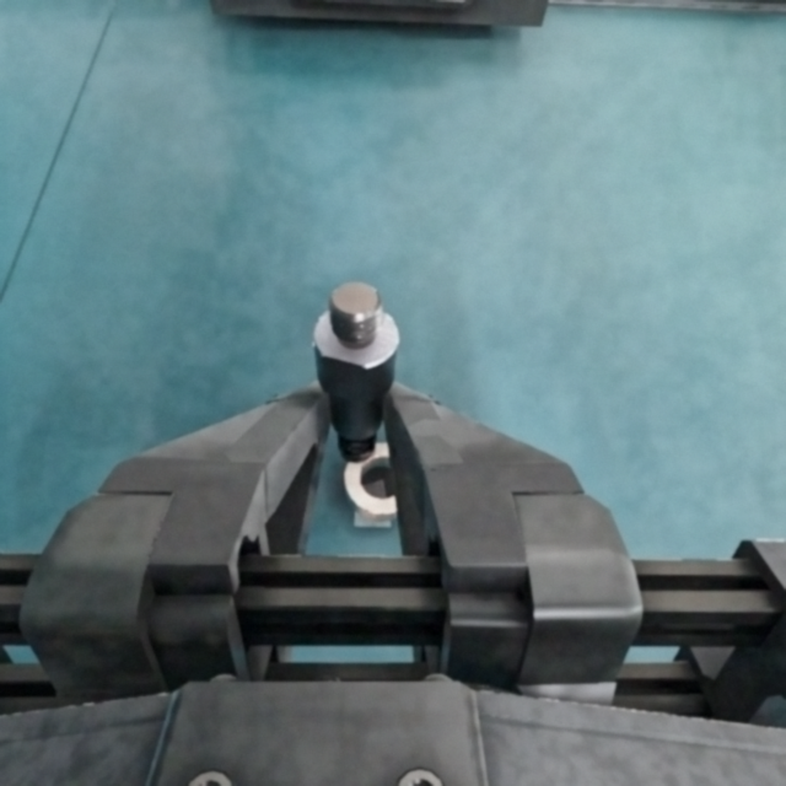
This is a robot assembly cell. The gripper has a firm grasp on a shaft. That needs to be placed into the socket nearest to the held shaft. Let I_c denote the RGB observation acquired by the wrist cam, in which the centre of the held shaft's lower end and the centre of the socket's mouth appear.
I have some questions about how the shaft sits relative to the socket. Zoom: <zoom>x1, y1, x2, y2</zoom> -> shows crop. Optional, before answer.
<zoom>220, 370, 410, 560</zoom>
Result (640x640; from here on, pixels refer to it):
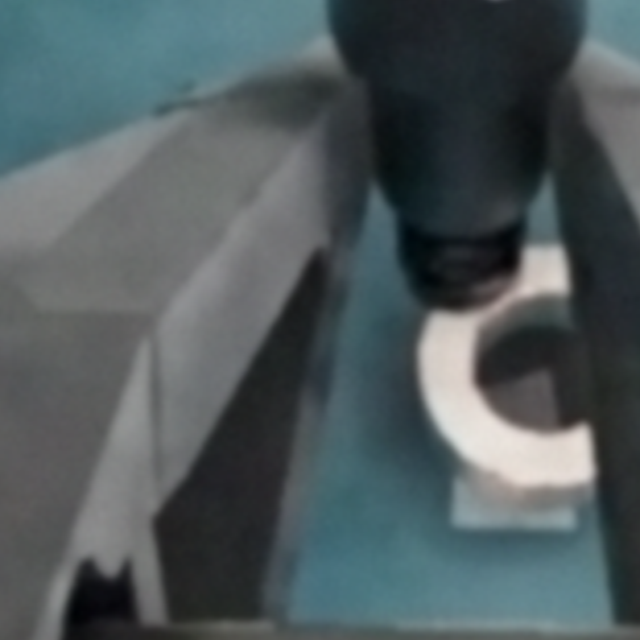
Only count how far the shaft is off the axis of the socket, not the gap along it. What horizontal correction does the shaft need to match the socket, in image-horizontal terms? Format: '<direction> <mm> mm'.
right 8 mm
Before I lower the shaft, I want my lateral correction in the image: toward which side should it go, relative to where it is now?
The right.
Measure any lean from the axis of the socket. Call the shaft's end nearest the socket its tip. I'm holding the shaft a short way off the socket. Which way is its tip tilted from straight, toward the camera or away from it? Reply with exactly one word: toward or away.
toward
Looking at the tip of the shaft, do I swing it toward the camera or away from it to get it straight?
Away
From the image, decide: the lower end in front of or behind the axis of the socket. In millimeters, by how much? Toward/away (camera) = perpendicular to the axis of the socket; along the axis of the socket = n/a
3 mm behind
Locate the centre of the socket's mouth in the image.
[545, 361]
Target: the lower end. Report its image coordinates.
[463, 269]
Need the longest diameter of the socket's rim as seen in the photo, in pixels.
153
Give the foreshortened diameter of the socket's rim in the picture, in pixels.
144
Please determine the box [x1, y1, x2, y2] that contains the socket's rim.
[468, 290, 621, 435]
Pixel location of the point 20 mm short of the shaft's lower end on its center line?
[461, 153]
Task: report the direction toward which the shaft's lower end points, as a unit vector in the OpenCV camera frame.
[-0.05, 0.57, 0.82]
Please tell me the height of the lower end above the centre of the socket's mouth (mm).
17
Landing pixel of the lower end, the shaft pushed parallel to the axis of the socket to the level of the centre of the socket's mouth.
[464, 333]
